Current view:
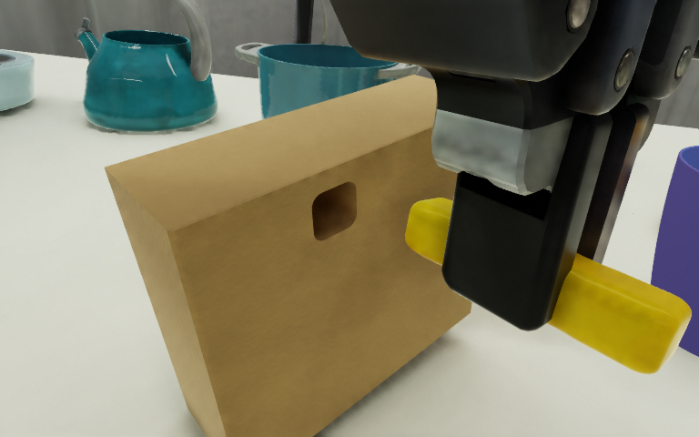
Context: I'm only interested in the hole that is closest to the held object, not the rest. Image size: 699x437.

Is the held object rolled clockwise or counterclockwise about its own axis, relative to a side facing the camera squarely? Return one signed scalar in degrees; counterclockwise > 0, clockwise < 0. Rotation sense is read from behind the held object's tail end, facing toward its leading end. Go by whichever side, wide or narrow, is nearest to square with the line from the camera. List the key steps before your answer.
Across its leading end, its midline runs from (415, 240) to (423, 197)
Square to the camera, that would run from (409, 240) to (429, 198)
So it's rolled about 24° counterclockwise
Answer: 24
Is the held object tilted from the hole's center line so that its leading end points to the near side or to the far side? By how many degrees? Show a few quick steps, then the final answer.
If it were straight, the held object would be seen about 57° from end-on
It's seen about 55° from end-on
Its tail end leans 57 - 55 = 2° to the near side, so its leading end points to the far side
Answer: 2° to the far side
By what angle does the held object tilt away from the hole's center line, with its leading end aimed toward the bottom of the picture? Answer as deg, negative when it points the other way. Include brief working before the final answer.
Leading end at (419, 219)
50 mm back along its center line: (653, 331)
If it were straight, that would be at (650, 339)
The difference has a component of 7.8 px toward the top of the picture
At about 6.23 px/mm, that's 7.8 / 6.23 = 1.3 mm
Its tail end leans asin(1.3 / 50) = 1° that way, so its leading end points toward the bottom of the picture
Answer: 1
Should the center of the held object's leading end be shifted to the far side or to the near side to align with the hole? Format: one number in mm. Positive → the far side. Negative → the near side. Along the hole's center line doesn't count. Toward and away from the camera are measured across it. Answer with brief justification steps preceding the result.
Leading end at (419, 219), hole at (335, 211)
Gap along the axis ≈ 20.0 mm
Pushed straight in, it lands at (361, 189)
Its miss has a component of 12.1 px to the far side
Scale that way ≈ 2.58 px/mm
Offset = 12.1 / 2.58 = 4.7 mm
Answer: -4.7
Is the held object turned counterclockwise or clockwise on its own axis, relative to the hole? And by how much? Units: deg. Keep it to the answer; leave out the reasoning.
14° clockwise
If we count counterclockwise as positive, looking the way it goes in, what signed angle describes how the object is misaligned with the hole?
-14°
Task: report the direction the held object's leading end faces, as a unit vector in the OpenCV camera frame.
[-0.64, -0.36, 0.68]
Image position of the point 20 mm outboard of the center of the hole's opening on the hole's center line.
(391, 245)
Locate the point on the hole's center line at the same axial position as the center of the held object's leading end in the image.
(391, 245)
